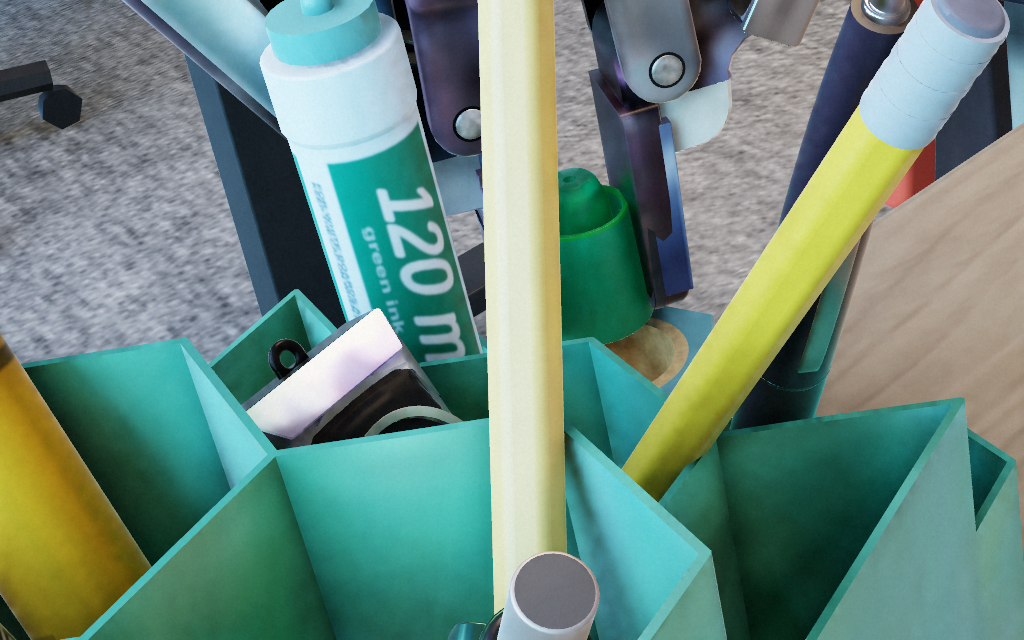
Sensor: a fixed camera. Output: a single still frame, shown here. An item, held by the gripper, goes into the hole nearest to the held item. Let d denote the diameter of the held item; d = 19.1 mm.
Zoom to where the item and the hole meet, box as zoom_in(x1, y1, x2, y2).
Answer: zoom_in(500, 150, 800, 450)
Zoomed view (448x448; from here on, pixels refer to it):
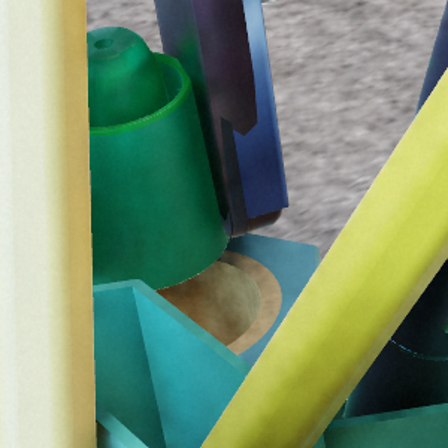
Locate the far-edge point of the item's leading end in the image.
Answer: (138, 203)
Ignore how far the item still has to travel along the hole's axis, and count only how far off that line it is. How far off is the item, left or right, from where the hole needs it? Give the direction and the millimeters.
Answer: 1 mm left
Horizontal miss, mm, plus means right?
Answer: -1 mm
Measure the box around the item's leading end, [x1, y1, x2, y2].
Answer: [65, 200, 230, 294]
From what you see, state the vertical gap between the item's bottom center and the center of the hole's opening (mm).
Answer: 3 mm
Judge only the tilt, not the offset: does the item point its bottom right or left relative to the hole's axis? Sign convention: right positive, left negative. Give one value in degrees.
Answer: 0
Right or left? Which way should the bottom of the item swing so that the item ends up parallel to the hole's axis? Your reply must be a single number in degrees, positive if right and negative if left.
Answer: 0
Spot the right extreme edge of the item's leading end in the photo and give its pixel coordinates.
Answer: (229, 228)
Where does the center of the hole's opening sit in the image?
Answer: (166, 311)
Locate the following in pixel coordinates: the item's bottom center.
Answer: (147, 246)
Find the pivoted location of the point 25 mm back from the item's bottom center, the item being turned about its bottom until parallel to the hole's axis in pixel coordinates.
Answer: (108, 56)
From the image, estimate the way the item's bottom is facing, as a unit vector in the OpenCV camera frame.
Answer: [0.20, 0.82, 0.53]
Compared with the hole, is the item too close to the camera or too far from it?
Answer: Too far
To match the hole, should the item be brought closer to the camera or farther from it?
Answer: Closer
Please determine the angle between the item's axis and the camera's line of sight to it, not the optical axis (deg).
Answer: 58°
